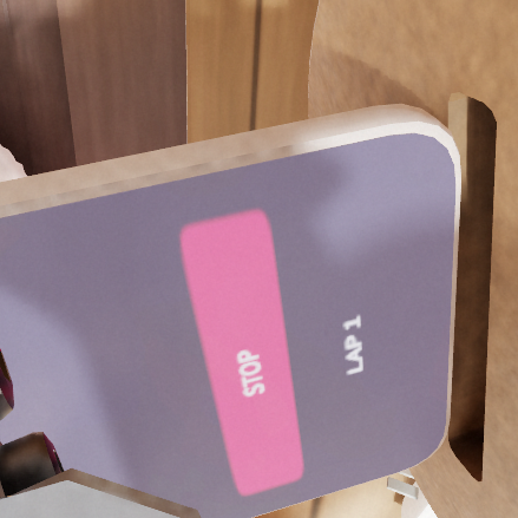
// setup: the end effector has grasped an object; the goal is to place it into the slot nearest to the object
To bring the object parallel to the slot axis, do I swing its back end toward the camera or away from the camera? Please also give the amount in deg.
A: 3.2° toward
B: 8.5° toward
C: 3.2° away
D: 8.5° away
A
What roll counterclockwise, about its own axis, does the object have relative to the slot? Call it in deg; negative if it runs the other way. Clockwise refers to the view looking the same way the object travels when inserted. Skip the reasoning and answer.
-1.4
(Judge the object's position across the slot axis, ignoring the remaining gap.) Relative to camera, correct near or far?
Near
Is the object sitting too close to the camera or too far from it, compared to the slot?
Too far
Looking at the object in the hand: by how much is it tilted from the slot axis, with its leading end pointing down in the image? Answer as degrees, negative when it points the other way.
4.6
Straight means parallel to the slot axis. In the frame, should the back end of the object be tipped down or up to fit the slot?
down
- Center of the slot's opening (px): x=467, y=316
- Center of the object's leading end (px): x=449, y=300
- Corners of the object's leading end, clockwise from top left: x=443, y=125, x=469, y=143, x=454, y=438, x=435, y=410
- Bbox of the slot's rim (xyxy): [448, 87, 497, 488]
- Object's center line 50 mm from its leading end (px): x=176, y=373
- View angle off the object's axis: 67.3°
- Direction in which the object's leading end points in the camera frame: [0.96, -0.23, 0.17]
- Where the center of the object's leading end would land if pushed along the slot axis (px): x=452, y=299
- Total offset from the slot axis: 5 mm
